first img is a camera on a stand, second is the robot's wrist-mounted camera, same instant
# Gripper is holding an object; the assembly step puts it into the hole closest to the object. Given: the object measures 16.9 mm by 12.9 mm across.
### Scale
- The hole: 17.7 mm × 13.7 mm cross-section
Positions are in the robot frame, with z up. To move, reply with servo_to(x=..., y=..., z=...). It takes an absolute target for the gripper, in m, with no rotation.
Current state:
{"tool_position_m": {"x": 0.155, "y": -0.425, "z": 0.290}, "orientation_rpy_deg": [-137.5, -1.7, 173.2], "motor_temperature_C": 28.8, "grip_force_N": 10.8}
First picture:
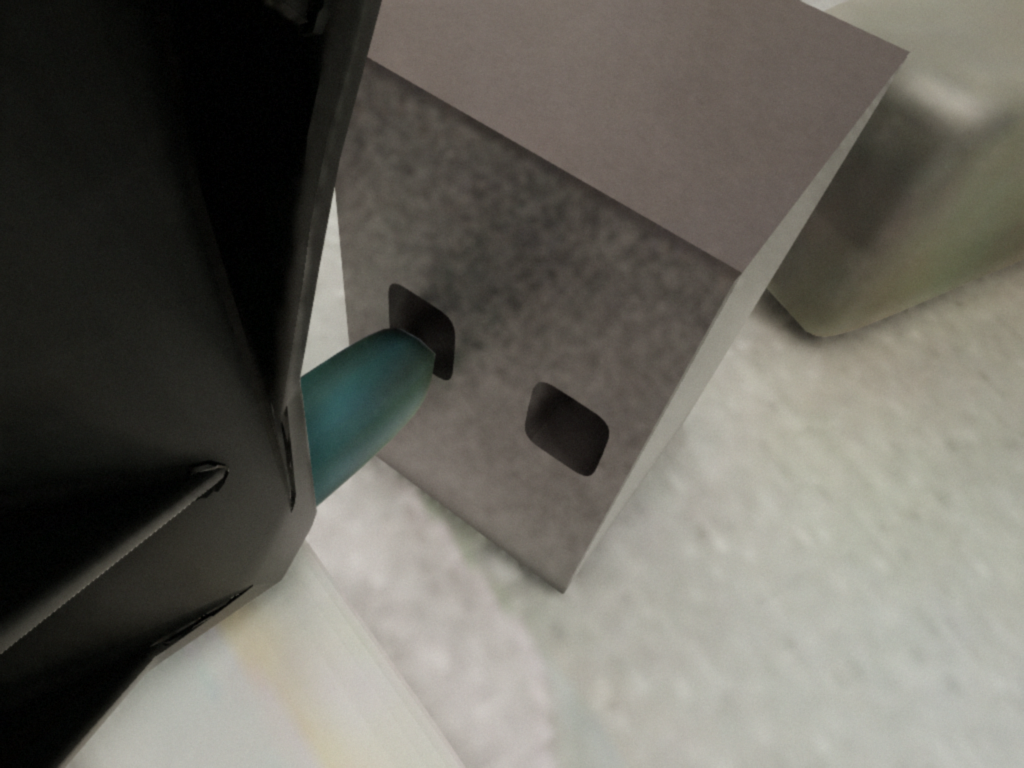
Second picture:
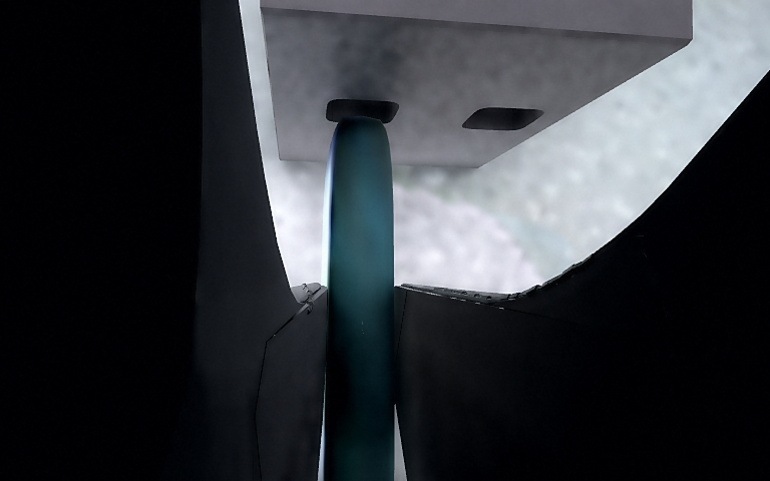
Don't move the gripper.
servo_to(x=0.155, y=-0.425, z=0.290)
